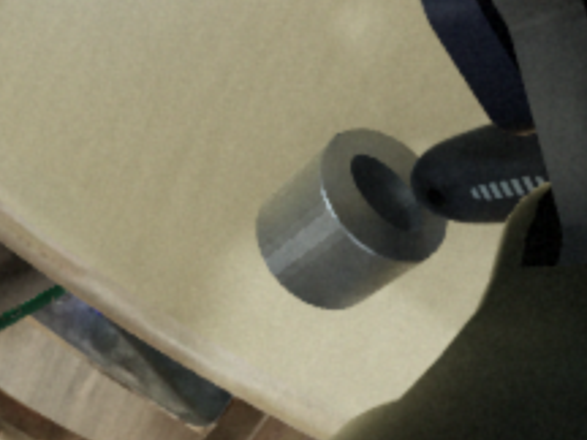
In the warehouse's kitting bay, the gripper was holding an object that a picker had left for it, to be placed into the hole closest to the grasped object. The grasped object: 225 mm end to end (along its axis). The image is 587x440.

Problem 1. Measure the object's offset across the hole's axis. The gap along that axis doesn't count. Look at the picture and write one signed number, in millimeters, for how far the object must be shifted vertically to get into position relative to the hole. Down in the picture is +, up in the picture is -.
-4.8 mm

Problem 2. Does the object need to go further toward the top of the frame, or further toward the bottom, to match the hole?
Further toward the top

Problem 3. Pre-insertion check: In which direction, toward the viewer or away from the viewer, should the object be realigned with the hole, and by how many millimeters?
Toward the viewer, 8.1 mm

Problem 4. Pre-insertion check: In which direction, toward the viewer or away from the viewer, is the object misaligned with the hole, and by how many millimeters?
Away from the viewer, 8.1 mm

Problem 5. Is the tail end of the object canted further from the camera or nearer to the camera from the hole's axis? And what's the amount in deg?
8° nearer

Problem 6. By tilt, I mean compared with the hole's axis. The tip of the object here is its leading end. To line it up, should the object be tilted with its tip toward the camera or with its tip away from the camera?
Tilt it 8° with its tip toward the camera.

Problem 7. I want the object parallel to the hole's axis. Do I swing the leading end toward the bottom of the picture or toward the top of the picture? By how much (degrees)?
19° down

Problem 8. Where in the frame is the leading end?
(415,190)

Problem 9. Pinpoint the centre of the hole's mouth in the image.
(386,192)

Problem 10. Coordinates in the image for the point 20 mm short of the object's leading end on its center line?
(465,181)

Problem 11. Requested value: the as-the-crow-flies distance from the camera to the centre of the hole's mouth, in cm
24.9 cm

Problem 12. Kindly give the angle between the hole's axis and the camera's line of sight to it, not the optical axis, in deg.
48

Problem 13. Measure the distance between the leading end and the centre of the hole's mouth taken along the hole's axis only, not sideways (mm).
2.1

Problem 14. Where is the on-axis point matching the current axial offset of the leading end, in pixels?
(391,189)

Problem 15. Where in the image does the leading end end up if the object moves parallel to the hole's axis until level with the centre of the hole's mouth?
(411,194)

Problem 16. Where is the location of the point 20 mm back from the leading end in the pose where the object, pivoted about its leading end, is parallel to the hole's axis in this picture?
(458,157)
